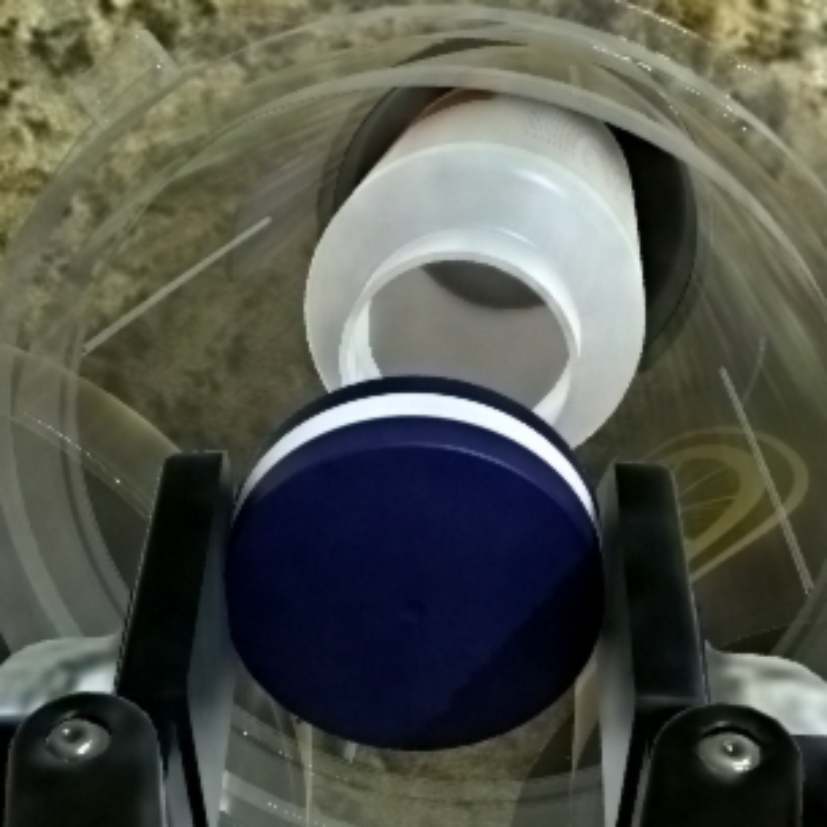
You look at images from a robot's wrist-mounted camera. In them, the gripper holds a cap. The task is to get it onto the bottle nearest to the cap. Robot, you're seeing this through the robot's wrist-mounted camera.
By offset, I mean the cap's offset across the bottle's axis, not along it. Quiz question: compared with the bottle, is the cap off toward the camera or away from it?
Away from it
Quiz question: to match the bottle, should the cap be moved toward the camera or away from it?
Toward it
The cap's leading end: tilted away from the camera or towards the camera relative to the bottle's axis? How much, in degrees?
4° towards
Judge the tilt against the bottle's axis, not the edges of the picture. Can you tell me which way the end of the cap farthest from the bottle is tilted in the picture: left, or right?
Right
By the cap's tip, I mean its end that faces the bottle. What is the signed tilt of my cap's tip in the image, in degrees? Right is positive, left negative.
-7°
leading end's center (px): [416, 538]
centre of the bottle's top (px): [458, 367]
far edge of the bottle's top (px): [427, 473]
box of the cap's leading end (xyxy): [233, 373, 600, 679]
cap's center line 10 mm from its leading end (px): [413, 591]
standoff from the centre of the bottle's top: 34.4 mm
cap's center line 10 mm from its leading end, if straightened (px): [403, 583]
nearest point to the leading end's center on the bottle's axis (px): [424, 477]
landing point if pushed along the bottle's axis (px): [450, 419]
